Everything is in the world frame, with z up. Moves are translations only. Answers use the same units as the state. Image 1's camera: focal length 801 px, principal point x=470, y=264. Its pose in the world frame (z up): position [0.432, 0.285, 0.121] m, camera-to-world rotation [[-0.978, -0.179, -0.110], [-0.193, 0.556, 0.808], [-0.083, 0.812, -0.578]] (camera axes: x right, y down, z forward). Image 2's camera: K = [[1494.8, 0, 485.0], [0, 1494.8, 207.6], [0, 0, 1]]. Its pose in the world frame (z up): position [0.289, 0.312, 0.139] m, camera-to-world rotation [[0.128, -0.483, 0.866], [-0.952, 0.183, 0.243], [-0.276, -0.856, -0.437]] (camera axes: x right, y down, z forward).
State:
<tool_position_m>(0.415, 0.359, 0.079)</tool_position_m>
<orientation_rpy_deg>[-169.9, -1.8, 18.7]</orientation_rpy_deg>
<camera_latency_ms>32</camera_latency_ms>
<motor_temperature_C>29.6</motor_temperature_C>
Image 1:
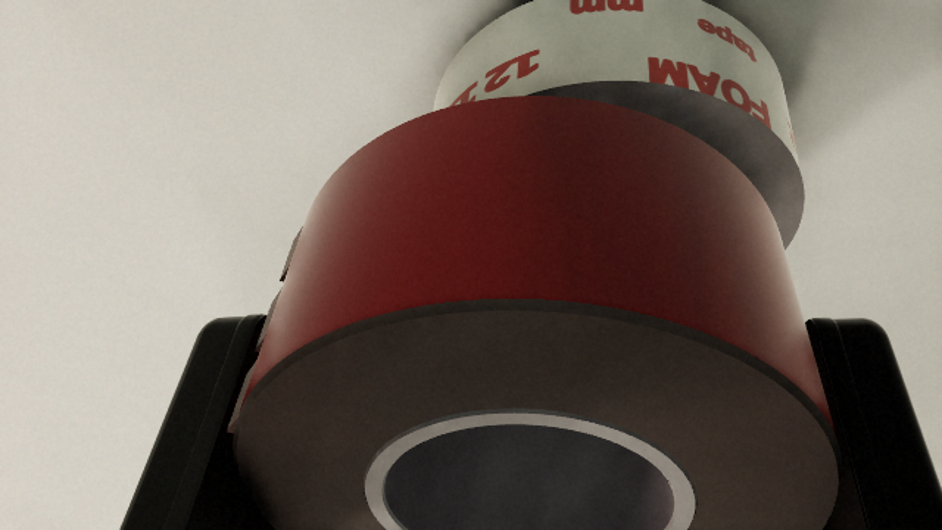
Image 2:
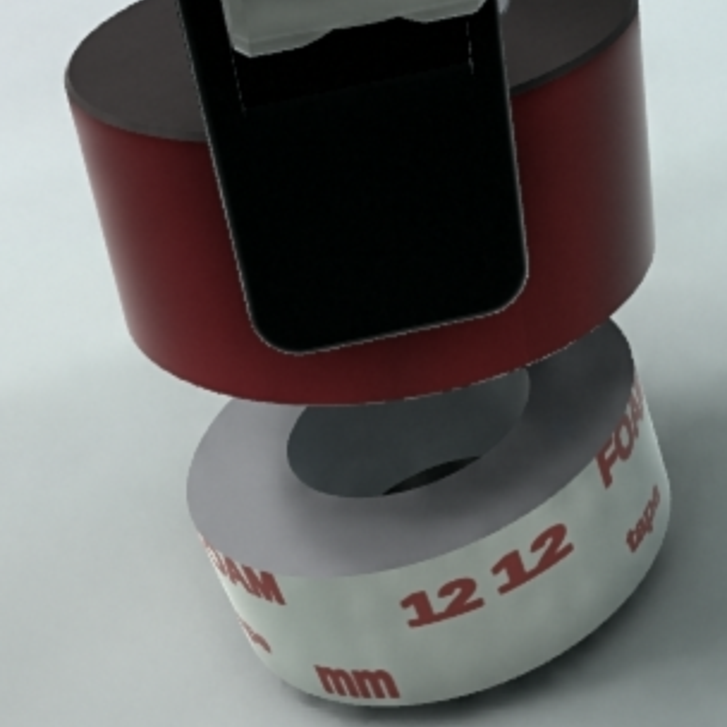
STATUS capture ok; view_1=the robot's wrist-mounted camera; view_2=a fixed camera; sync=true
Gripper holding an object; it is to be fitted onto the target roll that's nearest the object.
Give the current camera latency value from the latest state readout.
32 ms
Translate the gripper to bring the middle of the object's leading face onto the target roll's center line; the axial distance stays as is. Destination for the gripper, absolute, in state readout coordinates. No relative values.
(0.406, 0.360, 0.079)
